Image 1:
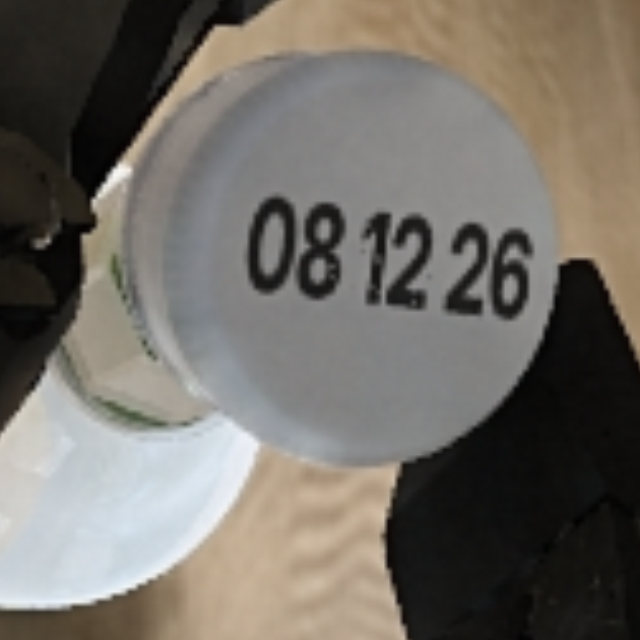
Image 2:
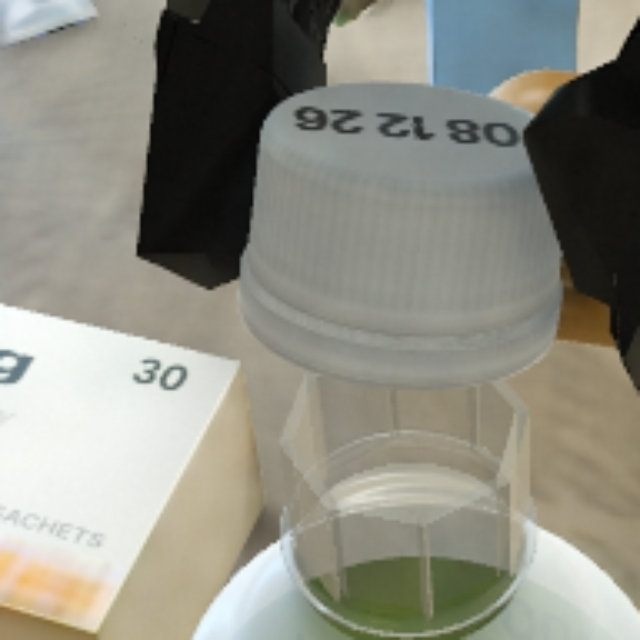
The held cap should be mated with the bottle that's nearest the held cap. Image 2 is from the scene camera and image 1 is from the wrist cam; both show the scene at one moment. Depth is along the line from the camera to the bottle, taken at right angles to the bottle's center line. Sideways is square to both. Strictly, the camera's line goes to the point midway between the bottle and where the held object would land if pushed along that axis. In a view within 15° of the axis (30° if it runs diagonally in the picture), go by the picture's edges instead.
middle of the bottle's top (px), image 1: (223, 268)

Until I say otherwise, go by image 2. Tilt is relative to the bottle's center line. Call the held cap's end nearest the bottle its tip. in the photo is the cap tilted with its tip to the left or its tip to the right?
left

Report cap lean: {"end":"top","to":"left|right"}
{"end":"top","to":"right"}
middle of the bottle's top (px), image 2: (403, 426)
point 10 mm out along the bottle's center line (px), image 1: (267, 243)
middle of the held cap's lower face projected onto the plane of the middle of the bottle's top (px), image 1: (225, 275)

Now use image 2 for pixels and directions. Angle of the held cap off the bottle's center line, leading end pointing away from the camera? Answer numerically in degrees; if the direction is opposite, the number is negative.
-21

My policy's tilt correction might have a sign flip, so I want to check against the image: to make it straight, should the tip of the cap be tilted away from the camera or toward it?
The tip should be tilted away from the camera.
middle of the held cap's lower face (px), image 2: (394, 322)
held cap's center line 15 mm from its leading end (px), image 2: (411, 185)

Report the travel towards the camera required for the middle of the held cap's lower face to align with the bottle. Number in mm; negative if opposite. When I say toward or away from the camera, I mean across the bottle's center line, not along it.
0.6
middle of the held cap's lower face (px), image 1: (296, 234)
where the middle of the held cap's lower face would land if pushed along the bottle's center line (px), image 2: (401, 421)
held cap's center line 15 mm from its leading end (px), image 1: (352, 249)
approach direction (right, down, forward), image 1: [-0.46, 0.35, 0.82]
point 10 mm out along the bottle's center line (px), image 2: (399, 363)

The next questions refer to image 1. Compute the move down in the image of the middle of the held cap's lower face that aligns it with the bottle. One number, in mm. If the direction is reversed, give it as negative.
-0.7

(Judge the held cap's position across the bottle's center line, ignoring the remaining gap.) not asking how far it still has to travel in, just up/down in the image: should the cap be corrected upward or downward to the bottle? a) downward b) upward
b
